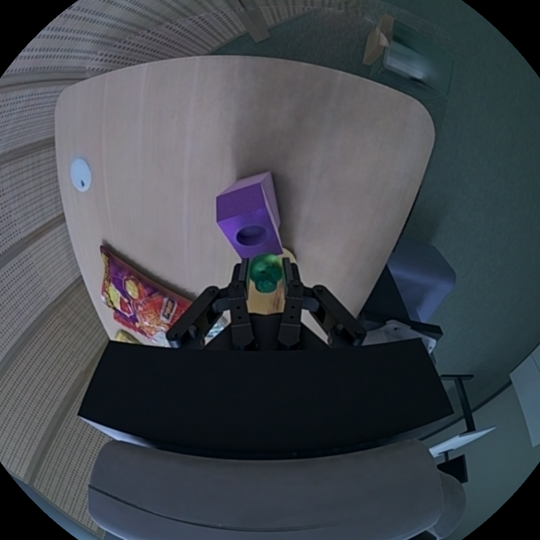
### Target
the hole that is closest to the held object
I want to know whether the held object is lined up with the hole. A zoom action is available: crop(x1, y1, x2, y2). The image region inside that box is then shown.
crop(200, 190, 330, 320)
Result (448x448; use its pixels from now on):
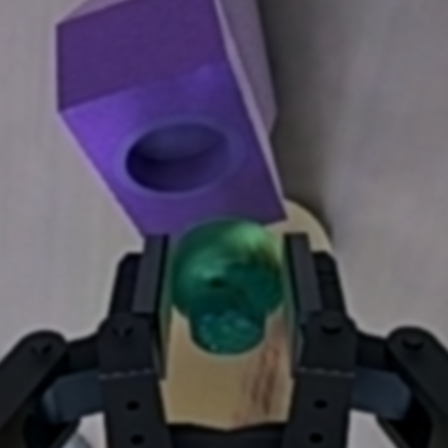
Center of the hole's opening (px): [179, 159]
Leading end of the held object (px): [226, 254]
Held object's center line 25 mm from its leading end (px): [227, 324]
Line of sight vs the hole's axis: 51.0 degrees
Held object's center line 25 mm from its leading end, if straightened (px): [241, 332]
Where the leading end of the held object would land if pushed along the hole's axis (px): [208, 155]

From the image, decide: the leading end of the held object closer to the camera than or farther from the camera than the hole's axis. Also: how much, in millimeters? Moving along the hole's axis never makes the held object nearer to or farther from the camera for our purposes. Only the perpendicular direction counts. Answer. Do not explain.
Farther, 0.6 mm

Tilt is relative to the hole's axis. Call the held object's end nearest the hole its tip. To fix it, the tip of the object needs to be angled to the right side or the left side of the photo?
It needs to be angled to the left side.

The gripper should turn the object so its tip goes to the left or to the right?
So the tip goes to the left.

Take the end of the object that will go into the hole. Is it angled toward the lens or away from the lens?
Away from the lens

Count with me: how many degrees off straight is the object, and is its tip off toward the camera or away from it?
10.7 degrees, away from the camera.
